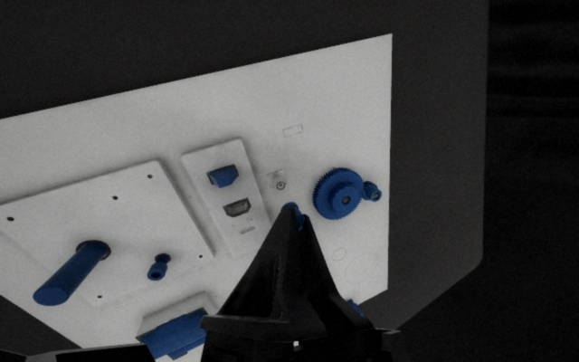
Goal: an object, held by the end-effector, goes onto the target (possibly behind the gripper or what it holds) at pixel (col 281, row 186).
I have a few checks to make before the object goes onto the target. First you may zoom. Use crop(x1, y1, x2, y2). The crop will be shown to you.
crop(240, 160, 340, 260)
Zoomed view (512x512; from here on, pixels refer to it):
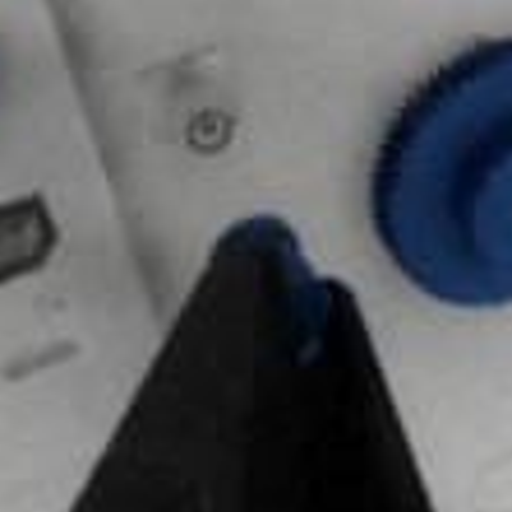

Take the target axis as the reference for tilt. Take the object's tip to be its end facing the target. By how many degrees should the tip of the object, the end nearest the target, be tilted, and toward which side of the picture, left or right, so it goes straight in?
5° to the right

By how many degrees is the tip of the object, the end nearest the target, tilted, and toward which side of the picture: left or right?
5° to the left

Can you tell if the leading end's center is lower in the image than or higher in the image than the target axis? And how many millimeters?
Lower, 7.7 mm

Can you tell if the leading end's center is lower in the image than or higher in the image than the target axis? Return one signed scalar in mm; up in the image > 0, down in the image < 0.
-7.7

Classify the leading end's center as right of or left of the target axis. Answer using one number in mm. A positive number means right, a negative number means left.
-1.7

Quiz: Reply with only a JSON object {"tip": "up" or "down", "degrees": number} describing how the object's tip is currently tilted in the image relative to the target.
{"tip": "up", "degrees": 10}

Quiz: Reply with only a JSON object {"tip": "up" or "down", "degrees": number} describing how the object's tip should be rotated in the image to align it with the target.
{"tip": "down", "degrees": 10}

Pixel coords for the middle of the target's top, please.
(211, 133)

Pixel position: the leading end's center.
(250, 251)

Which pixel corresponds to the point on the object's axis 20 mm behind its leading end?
(304, 340)

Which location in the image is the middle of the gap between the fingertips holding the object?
(272, 265)

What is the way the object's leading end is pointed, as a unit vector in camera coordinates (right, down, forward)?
[-0.38, -0.50, 0.77]

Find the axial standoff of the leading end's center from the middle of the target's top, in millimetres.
29.2 mm

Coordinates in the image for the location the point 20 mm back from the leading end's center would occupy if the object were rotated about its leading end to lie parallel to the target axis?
(294, 323)

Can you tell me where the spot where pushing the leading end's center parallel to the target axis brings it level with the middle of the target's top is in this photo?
(203, 172)

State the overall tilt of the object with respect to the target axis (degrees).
11°
